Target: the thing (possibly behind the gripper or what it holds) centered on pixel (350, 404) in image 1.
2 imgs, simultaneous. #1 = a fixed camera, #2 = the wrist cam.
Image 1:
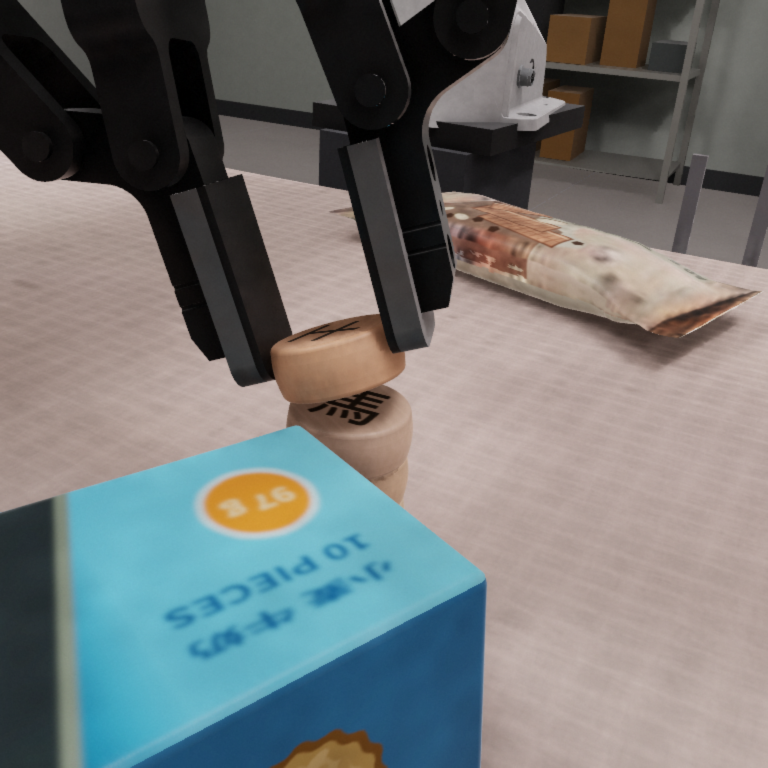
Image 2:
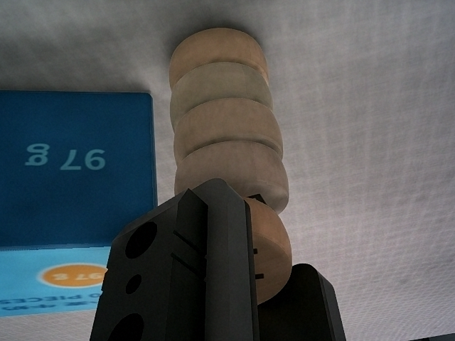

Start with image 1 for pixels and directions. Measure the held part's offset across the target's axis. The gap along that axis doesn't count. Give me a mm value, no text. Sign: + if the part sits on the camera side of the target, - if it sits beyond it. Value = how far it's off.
2
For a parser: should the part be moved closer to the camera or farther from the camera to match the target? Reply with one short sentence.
It should be moved farther from the camera.
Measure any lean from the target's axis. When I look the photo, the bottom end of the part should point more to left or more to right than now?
left
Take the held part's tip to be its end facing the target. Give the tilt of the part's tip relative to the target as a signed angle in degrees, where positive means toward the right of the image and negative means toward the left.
+17°
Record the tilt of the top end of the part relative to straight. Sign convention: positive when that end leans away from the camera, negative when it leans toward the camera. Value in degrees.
13°
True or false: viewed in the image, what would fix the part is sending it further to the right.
True
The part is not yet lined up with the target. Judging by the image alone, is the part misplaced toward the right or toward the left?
Toward the left
